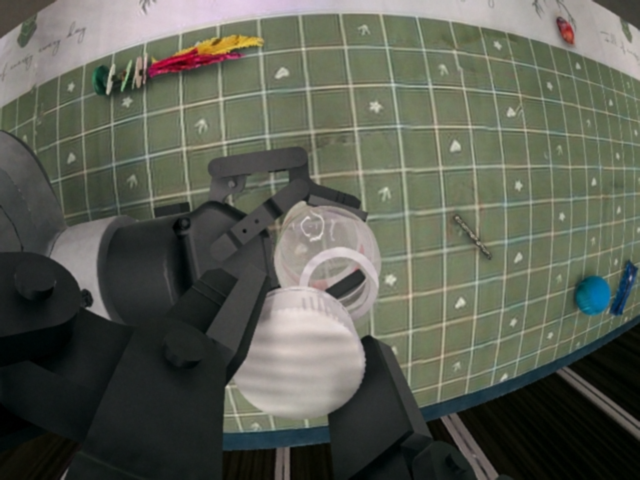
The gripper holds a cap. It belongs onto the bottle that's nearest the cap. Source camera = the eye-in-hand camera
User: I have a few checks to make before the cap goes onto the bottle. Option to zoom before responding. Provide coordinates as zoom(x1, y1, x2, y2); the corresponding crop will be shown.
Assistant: zoom(160, 160, 470, 470)
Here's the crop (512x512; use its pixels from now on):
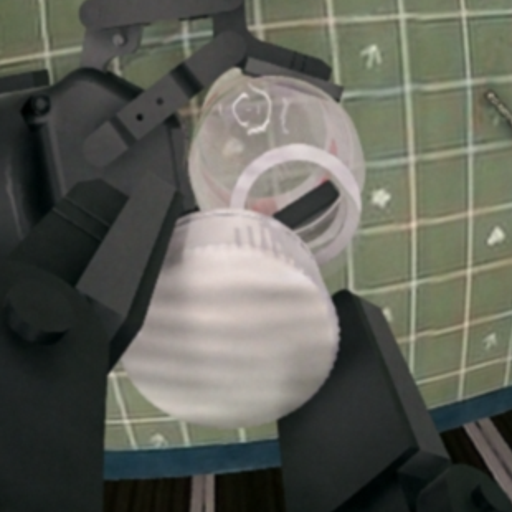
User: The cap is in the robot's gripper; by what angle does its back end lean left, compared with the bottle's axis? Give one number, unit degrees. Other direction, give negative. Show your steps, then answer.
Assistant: Leading end at (226, 297)
10 mm back along its center line: (227, 328)
If it were straight, that would be at (227, 328)
The difference has a component of 0.1 px left
At about 6.79 px/mm, that's 0.1 / 6.79 = 0.0 mm
Its back end leans asin(0.0 / 10) = 0° that way
Answer: 0
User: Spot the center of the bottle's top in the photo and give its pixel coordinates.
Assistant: (296, 211)
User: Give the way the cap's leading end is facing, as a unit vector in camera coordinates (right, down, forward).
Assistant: [-0.08, -0.16, 0.98]
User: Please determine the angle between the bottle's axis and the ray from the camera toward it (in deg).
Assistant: 20 deg
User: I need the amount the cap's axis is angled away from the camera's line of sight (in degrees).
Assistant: 28 deg
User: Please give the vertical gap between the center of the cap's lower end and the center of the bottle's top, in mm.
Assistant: 43.6 mm
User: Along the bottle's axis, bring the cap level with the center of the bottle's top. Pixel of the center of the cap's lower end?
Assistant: (224, 214)
